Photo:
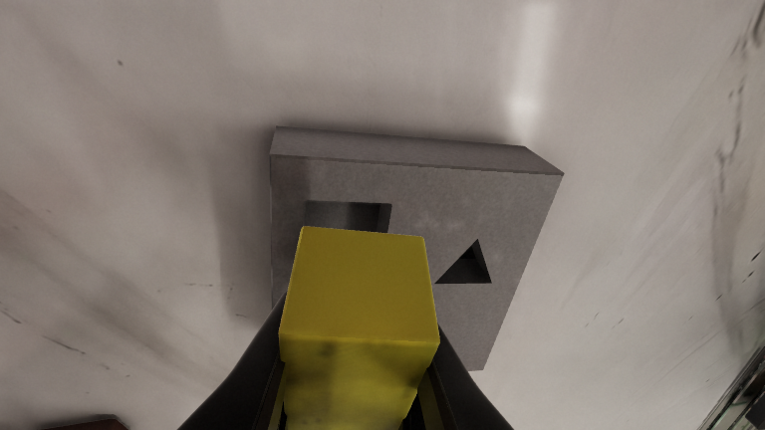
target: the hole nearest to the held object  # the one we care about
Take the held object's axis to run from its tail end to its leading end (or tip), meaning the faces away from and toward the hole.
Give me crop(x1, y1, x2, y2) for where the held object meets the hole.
crop(160, 0, 590, 430)
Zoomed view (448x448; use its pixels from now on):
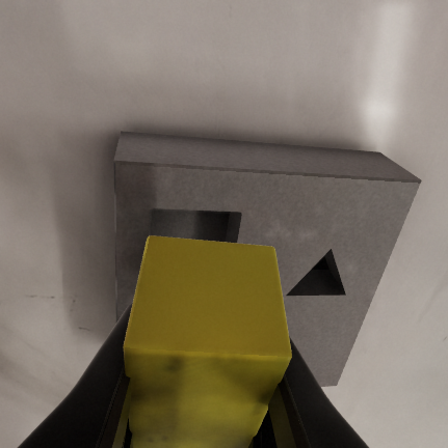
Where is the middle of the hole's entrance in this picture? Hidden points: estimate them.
(189, 280)
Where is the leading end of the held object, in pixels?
(201, 314)
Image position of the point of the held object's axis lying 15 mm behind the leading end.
(199, 364)
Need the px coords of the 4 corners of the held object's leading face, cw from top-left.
(147, 233), (275, 244), (238, 369), (147, 365)
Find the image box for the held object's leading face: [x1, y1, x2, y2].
[147, 233, 275, 369]
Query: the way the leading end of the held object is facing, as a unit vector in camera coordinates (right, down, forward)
[-0.02, -0.65, 0.76]
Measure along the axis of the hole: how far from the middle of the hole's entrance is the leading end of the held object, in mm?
31.4 mm
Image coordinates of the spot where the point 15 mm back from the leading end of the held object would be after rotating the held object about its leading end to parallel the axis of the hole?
(208, 357)
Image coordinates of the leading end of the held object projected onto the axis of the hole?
(198, 347)
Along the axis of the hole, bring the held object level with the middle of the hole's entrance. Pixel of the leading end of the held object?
(191, 251)
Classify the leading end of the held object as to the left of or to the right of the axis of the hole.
right
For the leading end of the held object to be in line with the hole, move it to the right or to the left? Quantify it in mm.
left, 2.2 mm
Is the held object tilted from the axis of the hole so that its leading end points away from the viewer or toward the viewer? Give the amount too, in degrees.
toward, 9.3°
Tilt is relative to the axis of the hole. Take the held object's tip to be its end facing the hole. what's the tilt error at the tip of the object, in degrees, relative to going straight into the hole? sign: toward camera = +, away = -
+9.3°
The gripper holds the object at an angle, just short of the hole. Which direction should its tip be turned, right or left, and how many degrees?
Left, 9.2 degrees
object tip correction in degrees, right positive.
-9.2
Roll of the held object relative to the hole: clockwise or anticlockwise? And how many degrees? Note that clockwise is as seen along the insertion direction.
anticlockwise, 0.9°
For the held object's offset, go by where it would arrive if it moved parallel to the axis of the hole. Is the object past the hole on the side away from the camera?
No
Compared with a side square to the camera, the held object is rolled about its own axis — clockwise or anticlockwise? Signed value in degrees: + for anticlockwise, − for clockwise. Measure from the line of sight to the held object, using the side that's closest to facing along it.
-3.5
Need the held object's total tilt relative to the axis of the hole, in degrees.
13.1°
